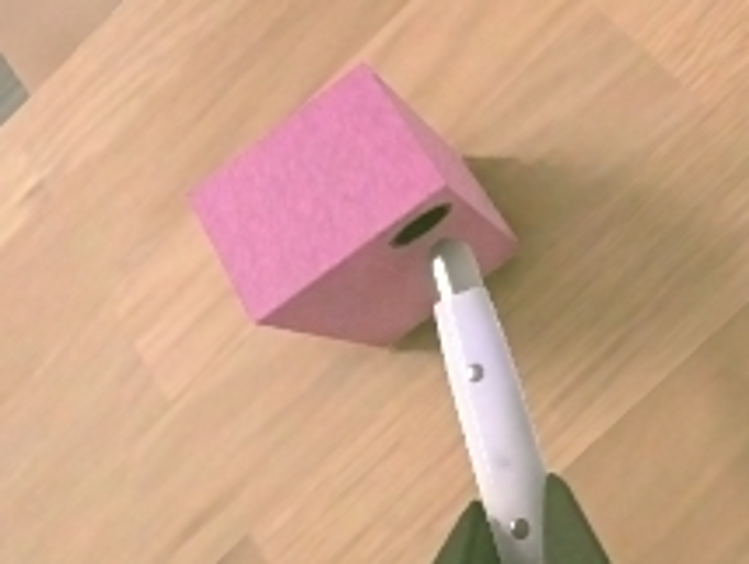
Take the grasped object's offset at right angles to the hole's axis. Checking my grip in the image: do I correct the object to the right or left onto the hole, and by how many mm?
Left, 2.6 mm
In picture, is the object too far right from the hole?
Yes
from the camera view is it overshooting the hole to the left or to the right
to the right
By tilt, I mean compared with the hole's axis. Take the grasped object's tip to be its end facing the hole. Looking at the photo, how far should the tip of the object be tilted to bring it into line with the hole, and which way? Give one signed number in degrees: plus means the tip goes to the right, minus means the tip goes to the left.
-15°
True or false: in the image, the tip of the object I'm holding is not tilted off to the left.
True
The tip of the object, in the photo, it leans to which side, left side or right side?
right
